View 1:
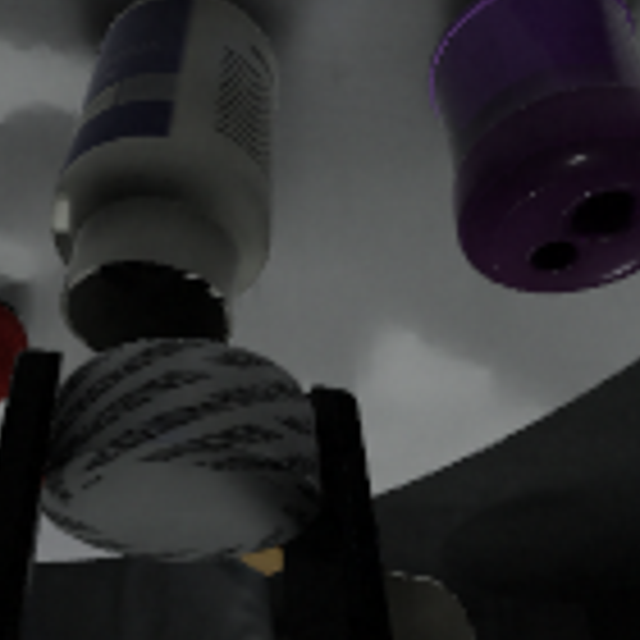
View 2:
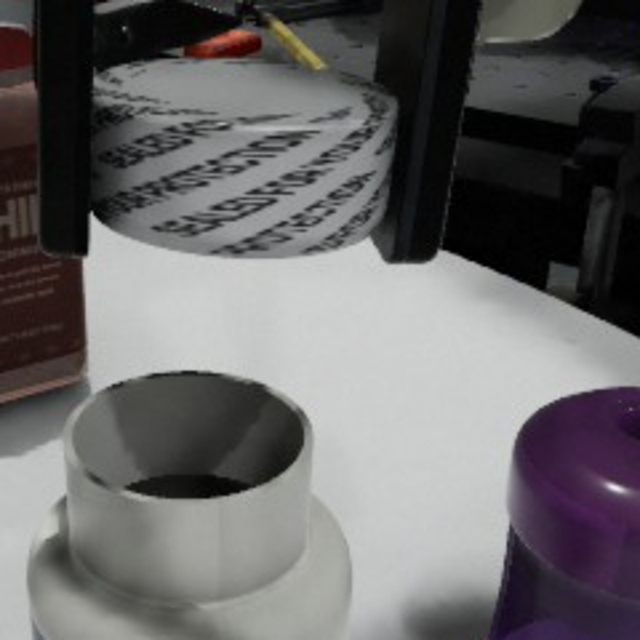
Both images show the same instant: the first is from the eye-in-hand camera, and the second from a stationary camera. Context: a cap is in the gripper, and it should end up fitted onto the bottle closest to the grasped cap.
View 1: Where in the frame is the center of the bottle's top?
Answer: x=146, y=320
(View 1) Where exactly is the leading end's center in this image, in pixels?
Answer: x=183, y=413
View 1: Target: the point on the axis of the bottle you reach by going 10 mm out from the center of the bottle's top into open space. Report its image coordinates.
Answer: x=139, y=363
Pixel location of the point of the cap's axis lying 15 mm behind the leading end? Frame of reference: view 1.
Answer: x=180, y=504
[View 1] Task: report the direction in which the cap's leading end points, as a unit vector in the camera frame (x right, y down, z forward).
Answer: [0.01, -0.78, 0.62]
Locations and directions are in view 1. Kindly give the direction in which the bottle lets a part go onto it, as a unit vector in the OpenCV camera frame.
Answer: [0.08, -0.80, 0.59]
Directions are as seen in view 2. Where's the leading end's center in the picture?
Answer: x=233, y=209
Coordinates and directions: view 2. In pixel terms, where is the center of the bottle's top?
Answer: x=187, y=431
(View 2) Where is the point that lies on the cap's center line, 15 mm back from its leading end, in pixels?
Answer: x=241, y=96
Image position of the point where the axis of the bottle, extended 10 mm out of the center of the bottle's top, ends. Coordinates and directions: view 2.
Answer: x=187, y=366
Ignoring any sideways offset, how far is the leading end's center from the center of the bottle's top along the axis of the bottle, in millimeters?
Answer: 26.1 mm
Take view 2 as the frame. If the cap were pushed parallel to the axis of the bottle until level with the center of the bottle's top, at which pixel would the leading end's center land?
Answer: x=230, y=380
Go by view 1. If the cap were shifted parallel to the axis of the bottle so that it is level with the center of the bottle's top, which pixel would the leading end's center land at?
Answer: x=198, y=284
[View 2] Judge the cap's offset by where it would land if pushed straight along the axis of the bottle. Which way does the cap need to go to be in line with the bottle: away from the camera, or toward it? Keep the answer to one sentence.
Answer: It needs to go toward the camera.
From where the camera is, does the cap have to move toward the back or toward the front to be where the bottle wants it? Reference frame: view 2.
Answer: front
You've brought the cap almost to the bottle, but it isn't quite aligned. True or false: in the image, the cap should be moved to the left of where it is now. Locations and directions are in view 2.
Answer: True
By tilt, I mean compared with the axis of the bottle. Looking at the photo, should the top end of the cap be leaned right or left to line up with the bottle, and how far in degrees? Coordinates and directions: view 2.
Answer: Left, 3°
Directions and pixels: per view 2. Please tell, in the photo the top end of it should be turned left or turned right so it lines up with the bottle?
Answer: left
